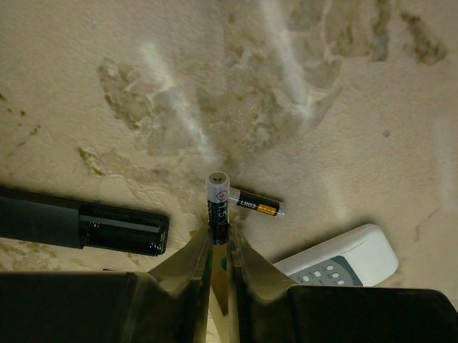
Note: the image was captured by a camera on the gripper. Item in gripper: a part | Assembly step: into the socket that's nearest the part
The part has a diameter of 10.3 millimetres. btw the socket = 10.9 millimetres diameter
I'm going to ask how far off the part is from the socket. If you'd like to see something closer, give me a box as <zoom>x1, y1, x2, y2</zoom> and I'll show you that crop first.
<zoom>130, 180, 260, 310</zoom>
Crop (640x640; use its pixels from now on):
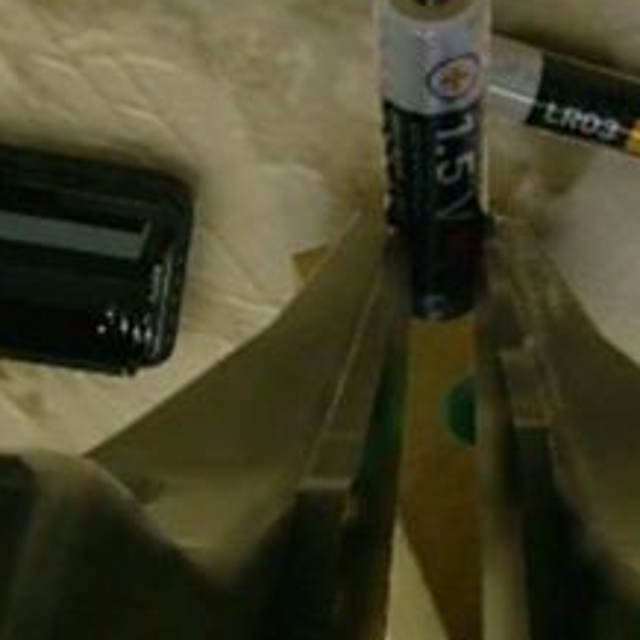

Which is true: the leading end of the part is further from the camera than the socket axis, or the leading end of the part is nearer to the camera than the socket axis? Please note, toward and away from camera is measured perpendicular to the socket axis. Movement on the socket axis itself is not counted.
Nearer

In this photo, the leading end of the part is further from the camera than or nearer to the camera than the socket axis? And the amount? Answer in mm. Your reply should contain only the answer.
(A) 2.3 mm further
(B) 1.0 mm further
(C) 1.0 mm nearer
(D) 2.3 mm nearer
D

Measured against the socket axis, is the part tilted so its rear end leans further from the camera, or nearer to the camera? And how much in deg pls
Nearer, 9°

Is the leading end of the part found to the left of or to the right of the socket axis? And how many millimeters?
Left, 6.1 mm

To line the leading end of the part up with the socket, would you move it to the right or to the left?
Right

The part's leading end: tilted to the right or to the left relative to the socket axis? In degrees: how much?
0°
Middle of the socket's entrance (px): (490, 409)
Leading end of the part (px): (437, 285)
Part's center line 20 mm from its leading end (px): (435, 164)
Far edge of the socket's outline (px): (489, 373)
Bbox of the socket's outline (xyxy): [444, 373, 535, 447]
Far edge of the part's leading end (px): (438, 246)
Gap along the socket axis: 23.0 mm
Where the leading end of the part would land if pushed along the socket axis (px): (438, 425)
